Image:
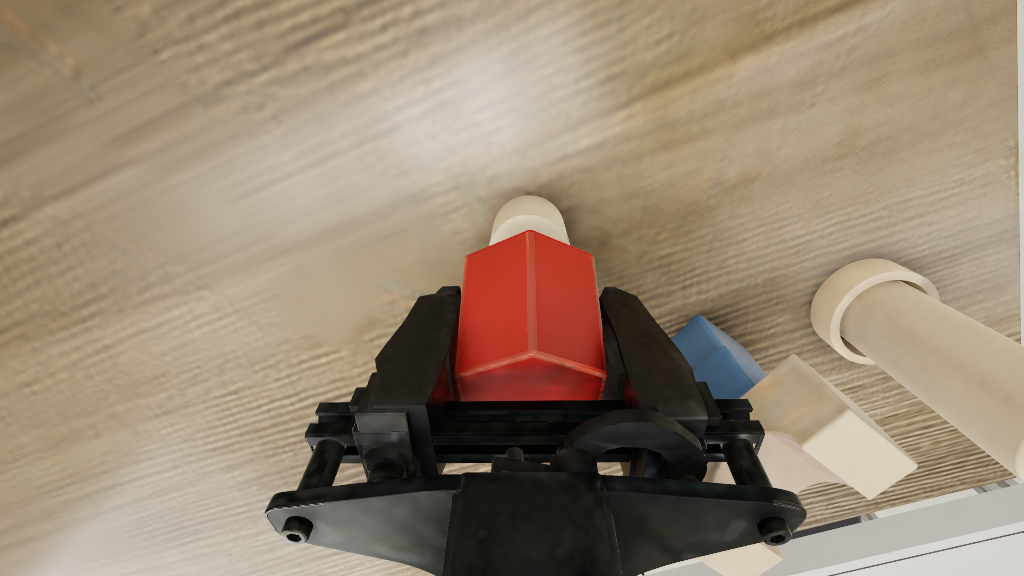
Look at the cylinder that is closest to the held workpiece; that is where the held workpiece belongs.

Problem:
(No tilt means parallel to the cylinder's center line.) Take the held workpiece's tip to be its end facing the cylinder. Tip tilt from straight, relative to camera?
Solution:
31° toward the camera.
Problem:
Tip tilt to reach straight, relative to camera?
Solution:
31° away from the camera.
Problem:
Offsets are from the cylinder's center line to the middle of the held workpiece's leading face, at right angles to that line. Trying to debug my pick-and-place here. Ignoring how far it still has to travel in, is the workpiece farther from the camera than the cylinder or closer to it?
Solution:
Farther
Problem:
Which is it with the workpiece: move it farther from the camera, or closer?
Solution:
Move it closer to the camera, 2 mm.
